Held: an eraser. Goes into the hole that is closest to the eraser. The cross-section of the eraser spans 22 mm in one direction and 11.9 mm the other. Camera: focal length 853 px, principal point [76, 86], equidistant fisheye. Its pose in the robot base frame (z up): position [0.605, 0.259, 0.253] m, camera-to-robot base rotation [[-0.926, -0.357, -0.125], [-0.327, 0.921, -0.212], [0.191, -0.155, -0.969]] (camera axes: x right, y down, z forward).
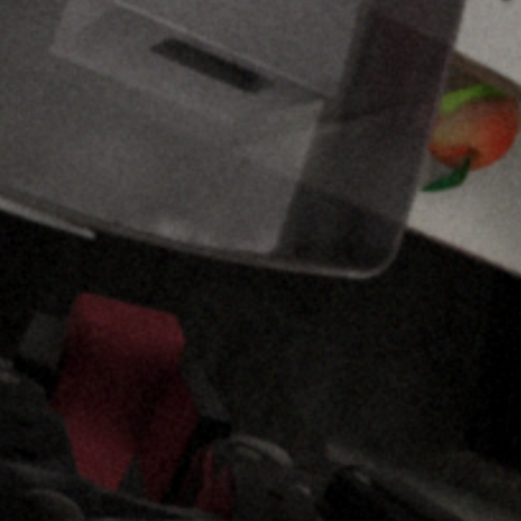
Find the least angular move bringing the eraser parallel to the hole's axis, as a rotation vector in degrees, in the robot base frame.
[25, 0, -4]

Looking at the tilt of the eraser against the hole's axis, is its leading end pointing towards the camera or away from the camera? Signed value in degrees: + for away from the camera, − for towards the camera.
-25.4

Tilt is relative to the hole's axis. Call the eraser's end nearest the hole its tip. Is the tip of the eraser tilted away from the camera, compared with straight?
No

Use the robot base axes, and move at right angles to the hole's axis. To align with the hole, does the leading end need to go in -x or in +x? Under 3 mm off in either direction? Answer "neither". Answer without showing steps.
neither

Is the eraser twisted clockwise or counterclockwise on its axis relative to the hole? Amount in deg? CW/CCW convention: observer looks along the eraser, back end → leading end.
2.1° counterclockwise

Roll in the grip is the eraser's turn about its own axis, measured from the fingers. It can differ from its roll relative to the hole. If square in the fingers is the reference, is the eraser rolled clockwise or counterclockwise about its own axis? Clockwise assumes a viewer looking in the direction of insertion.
Clockwise

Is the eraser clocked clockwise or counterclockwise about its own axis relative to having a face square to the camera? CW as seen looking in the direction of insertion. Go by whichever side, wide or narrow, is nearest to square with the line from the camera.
Clockwise

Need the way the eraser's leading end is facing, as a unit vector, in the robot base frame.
[0.06, -0.90, 0.43]

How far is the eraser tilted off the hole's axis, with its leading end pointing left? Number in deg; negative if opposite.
-3.3

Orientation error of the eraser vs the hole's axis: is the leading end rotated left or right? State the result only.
Right

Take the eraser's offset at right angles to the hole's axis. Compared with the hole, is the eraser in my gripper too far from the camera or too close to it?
It's too far from the camera.

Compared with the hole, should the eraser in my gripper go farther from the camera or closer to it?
It should go closer to the camera.

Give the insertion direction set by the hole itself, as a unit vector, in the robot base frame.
[0.00, -1.00, 0.00]

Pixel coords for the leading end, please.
[133, 314]

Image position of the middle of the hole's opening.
[213, 67]

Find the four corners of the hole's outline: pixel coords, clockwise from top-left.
[146, 50], [171, 36], [283, 85], [251, 94]

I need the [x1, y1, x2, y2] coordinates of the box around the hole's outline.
[146, 36, 283, 94]

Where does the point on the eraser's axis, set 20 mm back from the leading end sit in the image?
[99, 394]

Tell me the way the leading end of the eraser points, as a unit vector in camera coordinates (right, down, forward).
[0.32, -0.92, -0.23]

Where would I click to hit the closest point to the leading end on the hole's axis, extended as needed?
[132, 315]

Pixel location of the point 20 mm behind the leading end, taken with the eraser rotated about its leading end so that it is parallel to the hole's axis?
[99, 409]
